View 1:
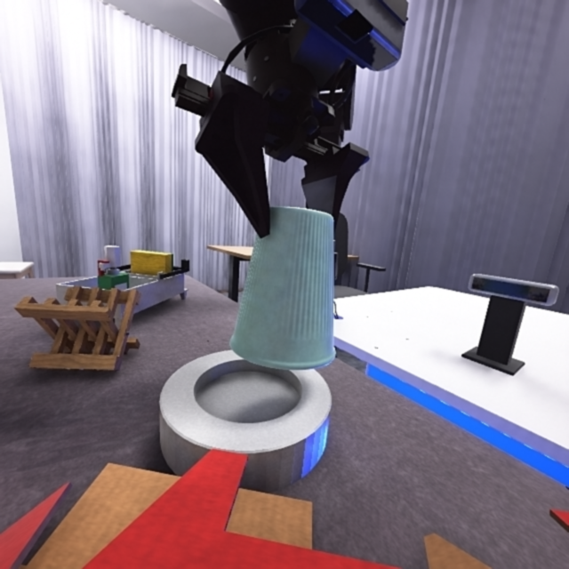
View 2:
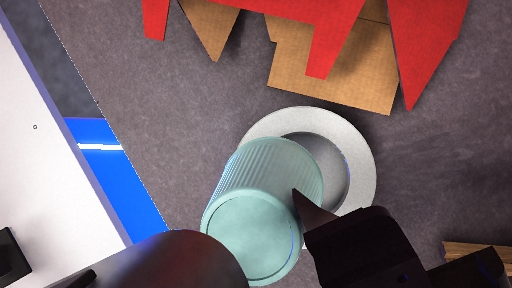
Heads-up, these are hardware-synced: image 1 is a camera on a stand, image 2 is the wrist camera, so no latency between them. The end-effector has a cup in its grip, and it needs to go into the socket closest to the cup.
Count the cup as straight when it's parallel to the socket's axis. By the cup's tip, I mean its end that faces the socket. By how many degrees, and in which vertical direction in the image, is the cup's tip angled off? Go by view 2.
4.1° up
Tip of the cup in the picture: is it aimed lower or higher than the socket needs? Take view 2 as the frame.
higher
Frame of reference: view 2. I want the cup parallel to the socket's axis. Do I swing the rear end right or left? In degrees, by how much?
right, 2.1°
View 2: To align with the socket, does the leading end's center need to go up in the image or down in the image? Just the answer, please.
up
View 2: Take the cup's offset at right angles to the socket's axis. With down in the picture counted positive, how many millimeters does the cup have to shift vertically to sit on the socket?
-2.0 mm
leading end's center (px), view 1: [282, 346]
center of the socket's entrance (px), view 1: [249, 384]
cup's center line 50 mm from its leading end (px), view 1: [289, 286]
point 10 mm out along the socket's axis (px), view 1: [250, 373]
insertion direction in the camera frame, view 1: [-0.08, 0.98, 0.20]
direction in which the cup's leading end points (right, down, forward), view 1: [-0.11, 0.99, 0.12]
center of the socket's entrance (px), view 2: [301, 178]
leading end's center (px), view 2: [272, 186]
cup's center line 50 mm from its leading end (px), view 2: [263, 205]
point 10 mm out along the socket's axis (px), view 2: [301, 180]
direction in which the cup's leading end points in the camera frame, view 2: [0.16, -0.13, 0.98]
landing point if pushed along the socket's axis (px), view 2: [274, 180]
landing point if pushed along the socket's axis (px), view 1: [279, 383]
